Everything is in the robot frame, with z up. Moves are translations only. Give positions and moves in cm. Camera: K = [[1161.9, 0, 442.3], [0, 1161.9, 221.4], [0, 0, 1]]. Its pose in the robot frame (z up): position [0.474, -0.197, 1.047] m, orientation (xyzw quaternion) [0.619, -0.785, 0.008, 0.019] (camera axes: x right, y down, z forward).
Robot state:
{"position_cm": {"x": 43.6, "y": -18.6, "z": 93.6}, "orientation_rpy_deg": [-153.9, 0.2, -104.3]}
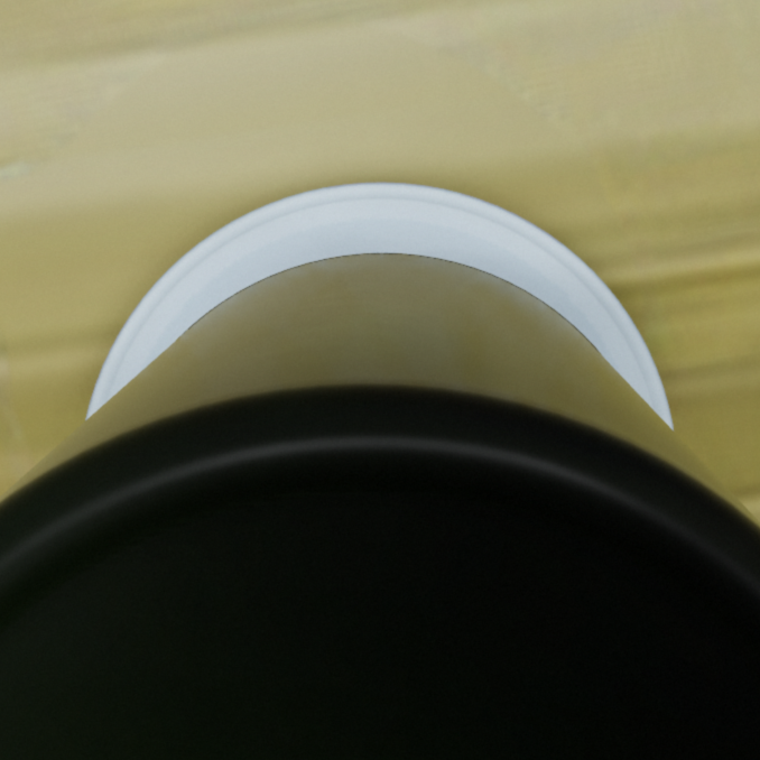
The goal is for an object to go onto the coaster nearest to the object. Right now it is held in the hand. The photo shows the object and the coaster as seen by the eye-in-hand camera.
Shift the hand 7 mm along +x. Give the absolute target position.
{"x": 44.3, "y": -18.6, "z": 93.6}
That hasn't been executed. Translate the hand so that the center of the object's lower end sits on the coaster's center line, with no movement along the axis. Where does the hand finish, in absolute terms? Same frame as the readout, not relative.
{"x": 43.8, "y": -18.6, "z": 93.6}
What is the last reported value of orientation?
[-153.9, 0.2, -104.3]
